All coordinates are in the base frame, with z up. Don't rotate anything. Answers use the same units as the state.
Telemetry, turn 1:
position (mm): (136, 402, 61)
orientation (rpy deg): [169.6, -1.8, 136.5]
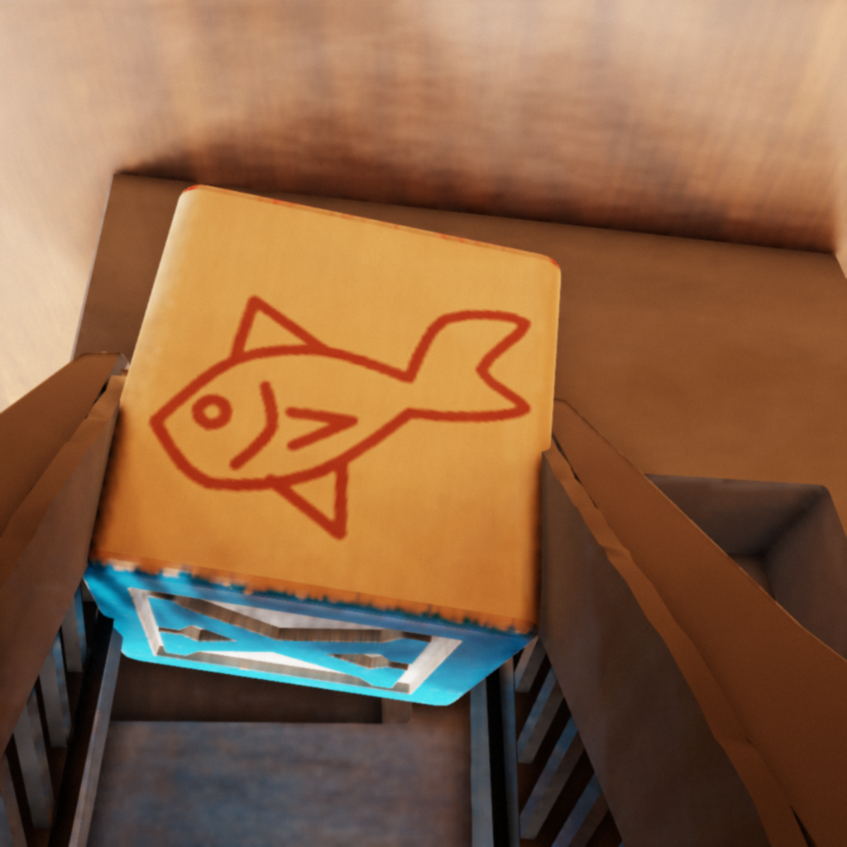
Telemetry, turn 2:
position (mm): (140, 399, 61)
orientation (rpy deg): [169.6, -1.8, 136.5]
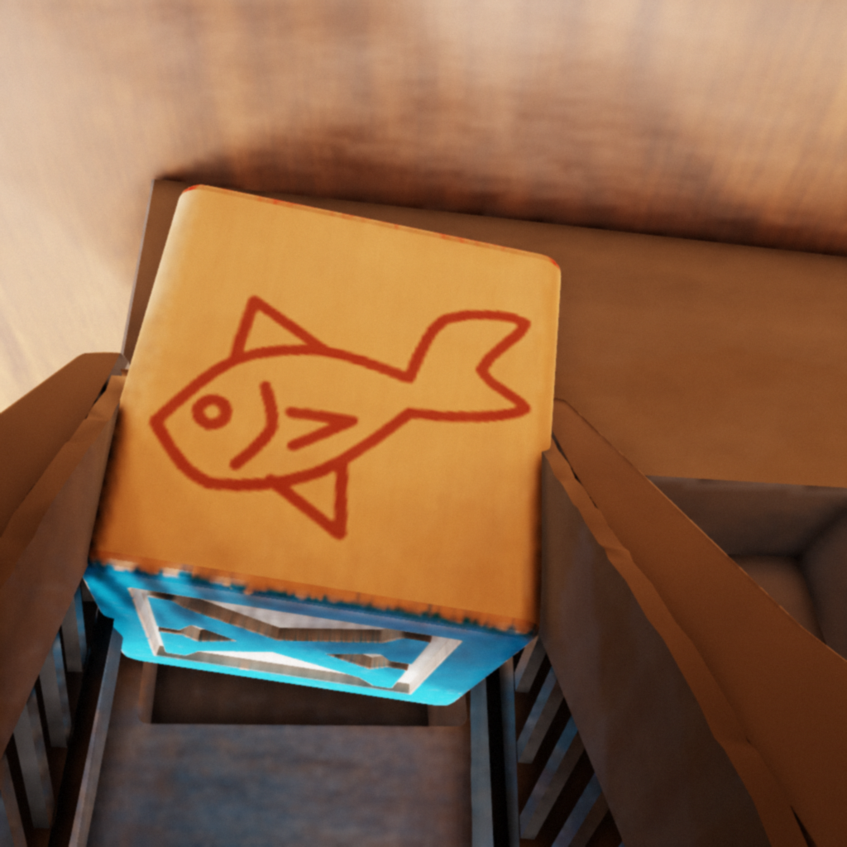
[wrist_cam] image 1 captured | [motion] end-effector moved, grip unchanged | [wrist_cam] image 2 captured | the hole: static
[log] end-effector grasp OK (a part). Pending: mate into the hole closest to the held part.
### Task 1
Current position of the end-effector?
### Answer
(140, 399, 61)
